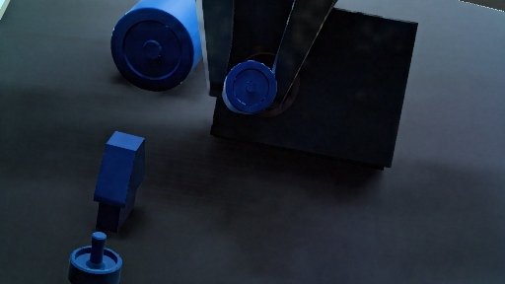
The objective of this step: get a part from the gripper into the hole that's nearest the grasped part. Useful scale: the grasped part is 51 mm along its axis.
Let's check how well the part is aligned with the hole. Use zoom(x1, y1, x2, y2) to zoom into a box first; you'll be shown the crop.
zoom(180, 0, 340, 160)
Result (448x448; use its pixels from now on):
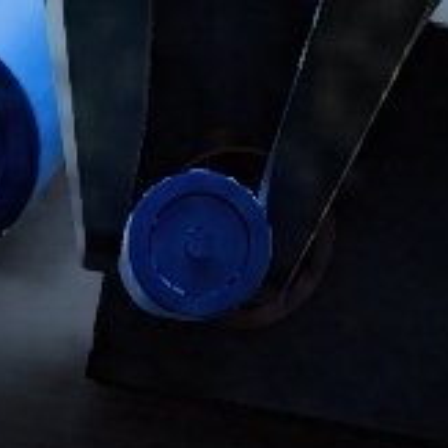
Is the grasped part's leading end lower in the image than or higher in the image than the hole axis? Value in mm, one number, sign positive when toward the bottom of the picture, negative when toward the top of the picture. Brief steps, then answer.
Leading end at [180, 256], hole at [236, 228]
Gap along the axis ≈ 17.2 mm
Pushed straight in, it lands at [186, 258]
Its miss has a component of 29.1 px toward the bottom of the picture
Scale that way ≈ 8.39 px/mm
Offset = 29.1 / 8.39 = 3.5 mm
=> +3.5
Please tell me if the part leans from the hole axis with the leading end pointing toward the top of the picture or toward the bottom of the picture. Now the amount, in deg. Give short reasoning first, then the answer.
Leading end at [180, 256]
50 mm back along its center line: [199, 245]
If it were straight, that would be at [162, 251]
The difference has a component of 6.6 px toward the top of the picture
At about 10.09 px/mm, that's 6.6 / 10.09 = 0.7 mm
Its tail end leans asin(0.7 / 50) = 1° that way, so its leading end points toward the bottom of the picture
=> 1° down
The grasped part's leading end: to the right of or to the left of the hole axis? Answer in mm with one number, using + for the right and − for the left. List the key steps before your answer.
Leading end at [180, 256], hole at [236, 228]
Gap along the axis ≈ 17.2 mm
Pushed straight in, it lands at [186, 258]
Its miss has a component of 49.9 px to the left
Scale that way ≈ 8.33 px/mm
Offset = 49.9 / 8.33 = 6.0 mm
=> -6.0
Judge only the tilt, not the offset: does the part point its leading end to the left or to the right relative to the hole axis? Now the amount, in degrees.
4° left
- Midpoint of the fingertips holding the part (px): [191, 284]
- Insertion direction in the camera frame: [0.03, -0.03, 1.00]
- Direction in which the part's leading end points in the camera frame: [-0.04, -0.02, 1.00]
